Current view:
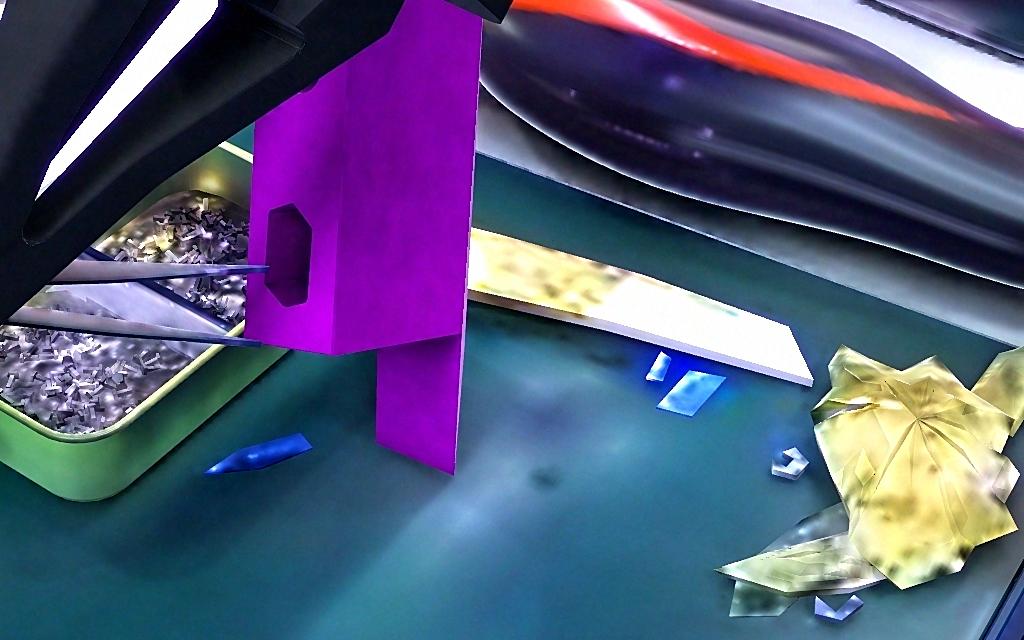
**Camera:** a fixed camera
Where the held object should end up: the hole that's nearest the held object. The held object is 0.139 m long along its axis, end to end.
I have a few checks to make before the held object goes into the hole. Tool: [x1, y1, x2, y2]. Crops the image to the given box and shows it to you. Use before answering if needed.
[70, 110, 380, 420]
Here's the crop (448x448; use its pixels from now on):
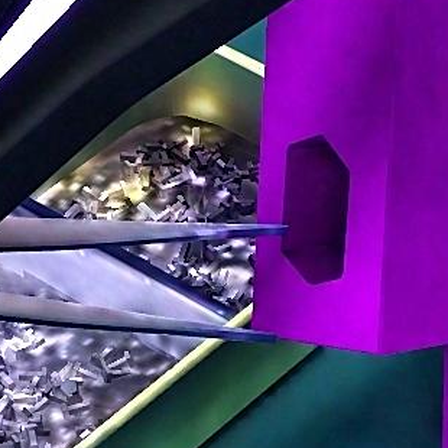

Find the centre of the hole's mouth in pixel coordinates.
[315, 209]

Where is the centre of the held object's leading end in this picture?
[280, 284]

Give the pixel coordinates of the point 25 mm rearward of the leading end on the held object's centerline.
[163, 277]

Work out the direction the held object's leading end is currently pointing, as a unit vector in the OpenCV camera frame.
[0.44, 0.03, 0.90]

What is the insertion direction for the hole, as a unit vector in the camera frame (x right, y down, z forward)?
[0.50, -0.09, 0.86]

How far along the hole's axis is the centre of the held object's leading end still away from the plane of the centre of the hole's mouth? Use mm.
2.1 mm

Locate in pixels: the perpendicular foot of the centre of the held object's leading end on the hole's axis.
[305, 210]

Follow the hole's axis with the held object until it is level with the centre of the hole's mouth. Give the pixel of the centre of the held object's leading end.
[290, 282]

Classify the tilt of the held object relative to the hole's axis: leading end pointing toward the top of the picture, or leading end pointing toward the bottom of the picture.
Down

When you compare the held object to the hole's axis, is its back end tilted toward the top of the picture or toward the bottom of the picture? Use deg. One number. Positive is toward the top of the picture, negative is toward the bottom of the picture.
6

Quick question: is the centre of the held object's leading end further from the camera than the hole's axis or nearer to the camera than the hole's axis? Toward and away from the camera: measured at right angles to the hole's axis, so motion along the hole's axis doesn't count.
Further

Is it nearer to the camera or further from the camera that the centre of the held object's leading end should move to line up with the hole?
Nearer

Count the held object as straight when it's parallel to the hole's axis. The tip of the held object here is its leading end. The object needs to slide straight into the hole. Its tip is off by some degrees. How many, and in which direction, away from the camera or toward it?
5 degrees, away from the camera.
